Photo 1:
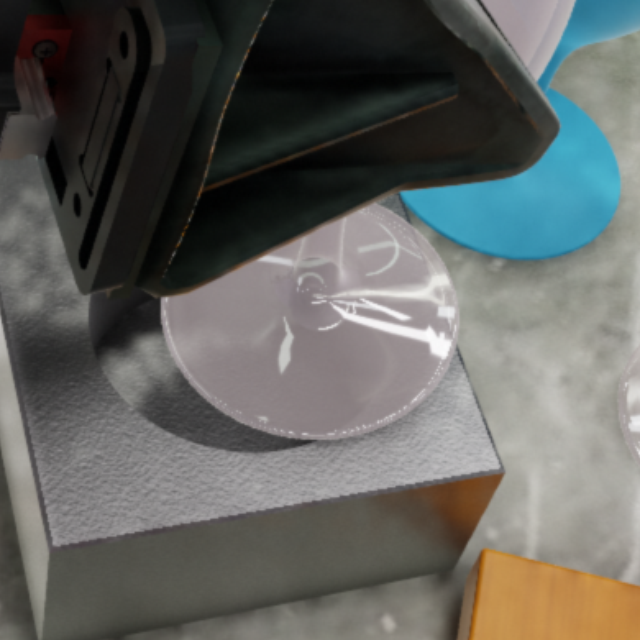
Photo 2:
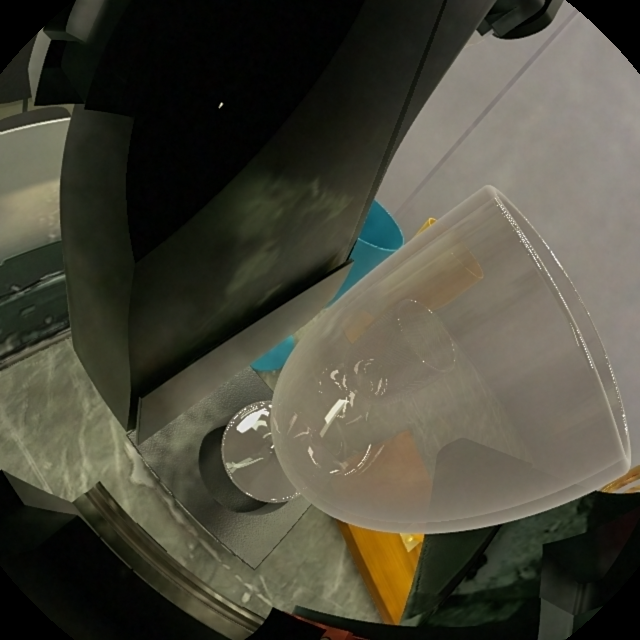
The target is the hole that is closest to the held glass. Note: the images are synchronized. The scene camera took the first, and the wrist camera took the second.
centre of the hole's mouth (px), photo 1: (243, 321)
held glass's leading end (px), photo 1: (311, 311)
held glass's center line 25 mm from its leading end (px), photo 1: (321, 248)
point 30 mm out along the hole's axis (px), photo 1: (262, 241)
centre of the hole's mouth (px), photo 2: (252, 462)
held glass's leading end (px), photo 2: (273, 451)
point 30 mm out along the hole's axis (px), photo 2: (268, 456)
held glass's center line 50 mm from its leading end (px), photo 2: (306, 442)
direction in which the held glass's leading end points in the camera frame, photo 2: [-0.46, 0.49, 0.74]
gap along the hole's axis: 5.7 mm
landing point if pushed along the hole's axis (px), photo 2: (270, 452)
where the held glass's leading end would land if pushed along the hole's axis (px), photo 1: (307, 325)
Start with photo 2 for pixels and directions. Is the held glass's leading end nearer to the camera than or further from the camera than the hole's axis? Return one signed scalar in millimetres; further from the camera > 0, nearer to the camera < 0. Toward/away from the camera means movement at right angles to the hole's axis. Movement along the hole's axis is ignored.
14.7
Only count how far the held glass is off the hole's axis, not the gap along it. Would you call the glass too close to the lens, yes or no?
No
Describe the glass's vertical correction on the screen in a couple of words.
Move it down
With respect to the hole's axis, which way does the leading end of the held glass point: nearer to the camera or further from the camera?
further
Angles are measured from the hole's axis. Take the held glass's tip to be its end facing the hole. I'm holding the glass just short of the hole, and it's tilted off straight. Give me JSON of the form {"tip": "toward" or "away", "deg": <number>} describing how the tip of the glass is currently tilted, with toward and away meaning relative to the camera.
{"tip": "away", "deg": 4}
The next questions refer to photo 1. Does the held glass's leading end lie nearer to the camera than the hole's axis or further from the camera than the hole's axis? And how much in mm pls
further, 3.5 mm
